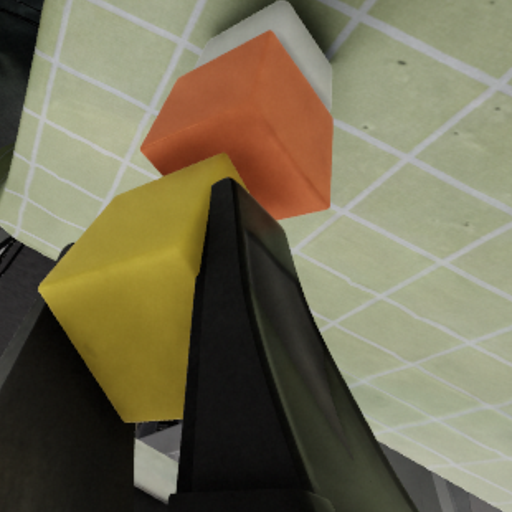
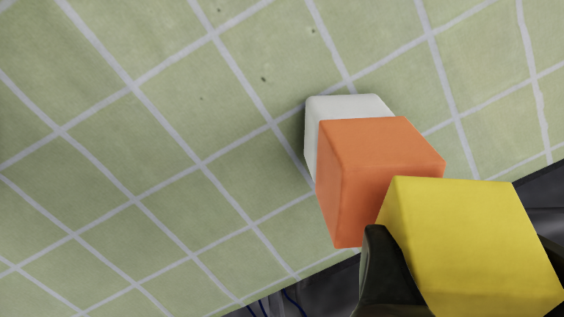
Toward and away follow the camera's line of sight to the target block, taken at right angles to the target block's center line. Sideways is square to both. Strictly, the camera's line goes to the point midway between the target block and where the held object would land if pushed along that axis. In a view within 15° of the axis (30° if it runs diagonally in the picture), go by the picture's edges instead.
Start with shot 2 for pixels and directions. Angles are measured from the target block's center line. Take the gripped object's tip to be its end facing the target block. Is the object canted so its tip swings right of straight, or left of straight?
Right
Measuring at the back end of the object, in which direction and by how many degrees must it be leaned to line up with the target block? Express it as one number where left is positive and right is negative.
-15.3°
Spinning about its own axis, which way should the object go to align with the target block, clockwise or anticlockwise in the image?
It should go anticlockwise.
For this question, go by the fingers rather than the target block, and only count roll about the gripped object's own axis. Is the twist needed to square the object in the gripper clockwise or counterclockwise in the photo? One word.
counterclockwise
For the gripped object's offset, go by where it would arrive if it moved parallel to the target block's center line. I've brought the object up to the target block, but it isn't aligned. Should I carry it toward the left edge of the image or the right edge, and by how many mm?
The left edge, 12 mm
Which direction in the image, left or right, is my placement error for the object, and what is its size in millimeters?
Right, 12 mm
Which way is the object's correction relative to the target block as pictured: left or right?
Left
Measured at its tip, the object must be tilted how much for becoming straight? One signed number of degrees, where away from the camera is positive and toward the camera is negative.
+7.2°
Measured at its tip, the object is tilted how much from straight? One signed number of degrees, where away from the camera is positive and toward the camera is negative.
-7.2°
